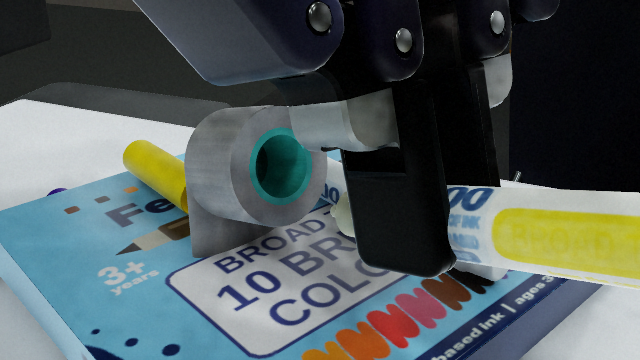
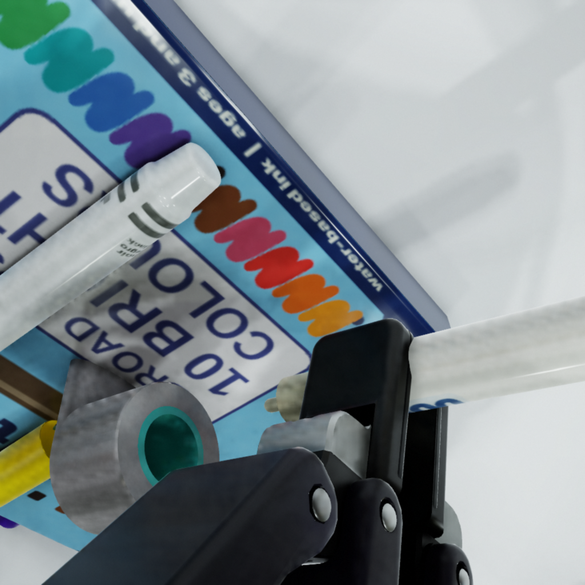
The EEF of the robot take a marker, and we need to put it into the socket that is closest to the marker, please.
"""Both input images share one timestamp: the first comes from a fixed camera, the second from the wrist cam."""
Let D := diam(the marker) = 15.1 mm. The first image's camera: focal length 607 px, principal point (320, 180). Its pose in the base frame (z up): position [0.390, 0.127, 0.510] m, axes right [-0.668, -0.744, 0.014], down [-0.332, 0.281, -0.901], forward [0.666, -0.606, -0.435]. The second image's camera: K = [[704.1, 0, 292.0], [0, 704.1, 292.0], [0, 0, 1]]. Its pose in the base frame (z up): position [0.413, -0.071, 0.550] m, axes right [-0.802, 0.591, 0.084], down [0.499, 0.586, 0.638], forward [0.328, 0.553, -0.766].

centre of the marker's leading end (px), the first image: (332, 210)
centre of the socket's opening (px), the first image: (282, 166)
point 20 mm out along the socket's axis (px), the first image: (328, 169)
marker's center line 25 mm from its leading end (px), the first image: (405, 218)
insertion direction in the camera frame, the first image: [-0.64, -0.06, 0.76]
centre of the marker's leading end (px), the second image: (265, 406)
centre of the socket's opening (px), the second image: (172, 450)
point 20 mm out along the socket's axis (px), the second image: (232, 435)
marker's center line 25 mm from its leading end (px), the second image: (353, 387)
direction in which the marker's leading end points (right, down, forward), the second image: [-0.79, 0.26, 0.55]
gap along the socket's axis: 24 mm
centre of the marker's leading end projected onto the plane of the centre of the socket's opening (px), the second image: (193, 425)
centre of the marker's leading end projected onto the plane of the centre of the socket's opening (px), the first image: (276, 202)
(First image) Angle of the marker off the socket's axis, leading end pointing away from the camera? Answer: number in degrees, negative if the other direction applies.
1.5
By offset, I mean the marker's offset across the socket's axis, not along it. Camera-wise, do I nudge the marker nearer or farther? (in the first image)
farther
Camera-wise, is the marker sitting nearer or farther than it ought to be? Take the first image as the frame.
nearer
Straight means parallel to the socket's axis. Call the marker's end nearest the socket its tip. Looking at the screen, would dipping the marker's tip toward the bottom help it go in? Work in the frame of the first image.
No
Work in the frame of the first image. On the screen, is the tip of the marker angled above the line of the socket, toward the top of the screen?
No
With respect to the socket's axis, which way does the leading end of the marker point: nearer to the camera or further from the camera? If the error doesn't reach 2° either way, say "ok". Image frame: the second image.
ok
